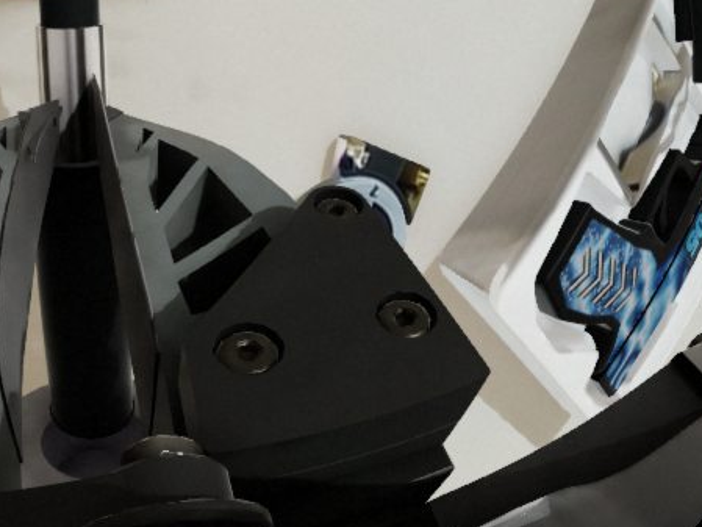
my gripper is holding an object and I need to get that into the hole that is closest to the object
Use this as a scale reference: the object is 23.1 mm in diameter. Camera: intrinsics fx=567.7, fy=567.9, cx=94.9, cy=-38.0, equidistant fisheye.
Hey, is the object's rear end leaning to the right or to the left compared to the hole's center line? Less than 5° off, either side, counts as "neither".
neither
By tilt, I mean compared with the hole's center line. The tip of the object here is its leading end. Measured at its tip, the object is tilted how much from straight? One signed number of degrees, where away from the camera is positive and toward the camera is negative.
-1.9°
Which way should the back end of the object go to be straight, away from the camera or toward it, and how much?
Toward the camera, 1.9 degrees.
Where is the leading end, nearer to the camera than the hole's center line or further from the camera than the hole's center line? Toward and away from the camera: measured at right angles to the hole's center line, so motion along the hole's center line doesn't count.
further
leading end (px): (92, 410)
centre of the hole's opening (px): (95, 440)
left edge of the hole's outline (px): (40, 442)
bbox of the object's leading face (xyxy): [49, 384, 134, 439]
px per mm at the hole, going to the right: 3.9
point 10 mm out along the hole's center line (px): (93, 417)
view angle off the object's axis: 43.6°
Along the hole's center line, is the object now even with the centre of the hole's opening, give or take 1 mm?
yes
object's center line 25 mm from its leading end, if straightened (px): (88, 349)
